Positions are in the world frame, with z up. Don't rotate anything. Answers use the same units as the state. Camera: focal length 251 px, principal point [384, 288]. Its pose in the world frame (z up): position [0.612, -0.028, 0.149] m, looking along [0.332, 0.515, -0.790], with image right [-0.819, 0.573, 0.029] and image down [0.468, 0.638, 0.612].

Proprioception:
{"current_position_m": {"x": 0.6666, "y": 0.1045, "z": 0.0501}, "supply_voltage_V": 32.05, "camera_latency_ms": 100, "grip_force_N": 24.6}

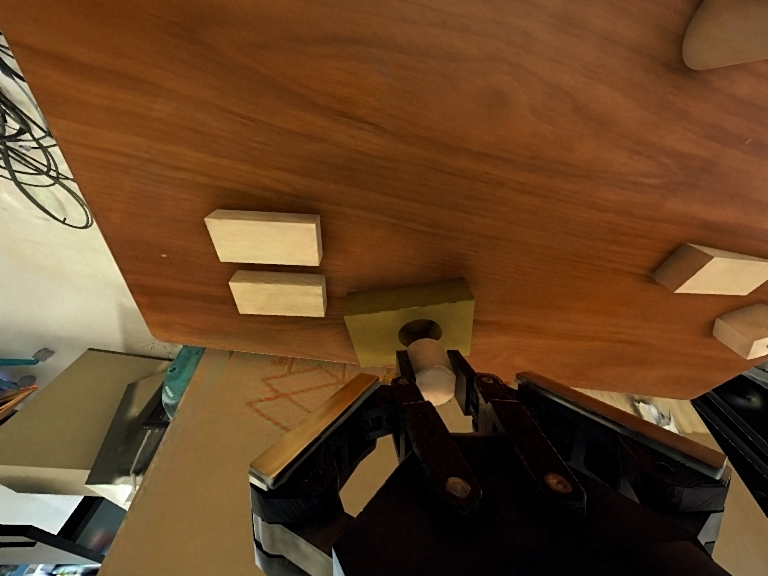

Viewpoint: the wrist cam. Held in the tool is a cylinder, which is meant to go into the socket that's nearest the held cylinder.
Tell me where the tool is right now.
{"x": 0.6666, "y": 0.1045, "z": 0.0501}
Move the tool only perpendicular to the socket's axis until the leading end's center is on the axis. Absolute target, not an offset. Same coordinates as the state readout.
{"x": 0.6659, "y": 0.1013, "z": 0.0501}
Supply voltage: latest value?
32.05 V
